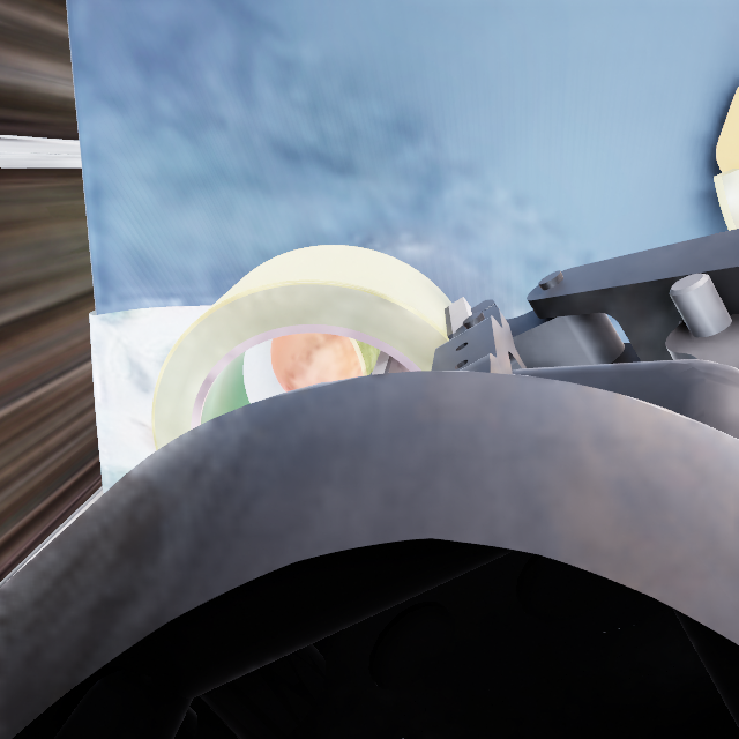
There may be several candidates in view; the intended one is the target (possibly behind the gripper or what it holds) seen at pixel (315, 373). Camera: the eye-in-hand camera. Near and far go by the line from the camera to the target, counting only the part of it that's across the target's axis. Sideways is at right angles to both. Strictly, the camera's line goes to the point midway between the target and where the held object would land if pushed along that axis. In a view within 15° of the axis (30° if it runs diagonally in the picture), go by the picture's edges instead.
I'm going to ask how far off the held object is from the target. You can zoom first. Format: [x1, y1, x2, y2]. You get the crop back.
[110, 220, 530, 640]
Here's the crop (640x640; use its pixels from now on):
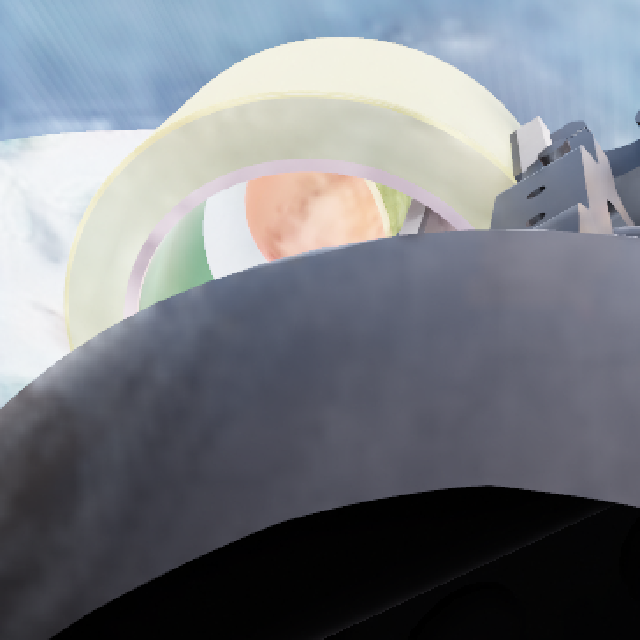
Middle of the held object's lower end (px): (349, 245)
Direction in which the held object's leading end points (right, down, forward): [0.06, -0.41, 0.91]

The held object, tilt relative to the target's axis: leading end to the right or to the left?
Left
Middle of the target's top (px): (314, 233)

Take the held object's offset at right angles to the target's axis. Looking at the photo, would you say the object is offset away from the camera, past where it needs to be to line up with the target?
No

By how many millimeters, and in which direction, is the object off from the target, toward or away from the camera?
4.8 mm toward the camera
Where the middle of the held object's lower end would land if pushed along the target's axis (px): (353, 234)

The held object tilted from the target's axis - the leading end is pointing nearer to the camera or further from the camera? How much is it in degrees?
Nearer, 2°
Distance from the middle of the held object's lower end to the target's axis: 1.05 cm
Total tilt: 5°
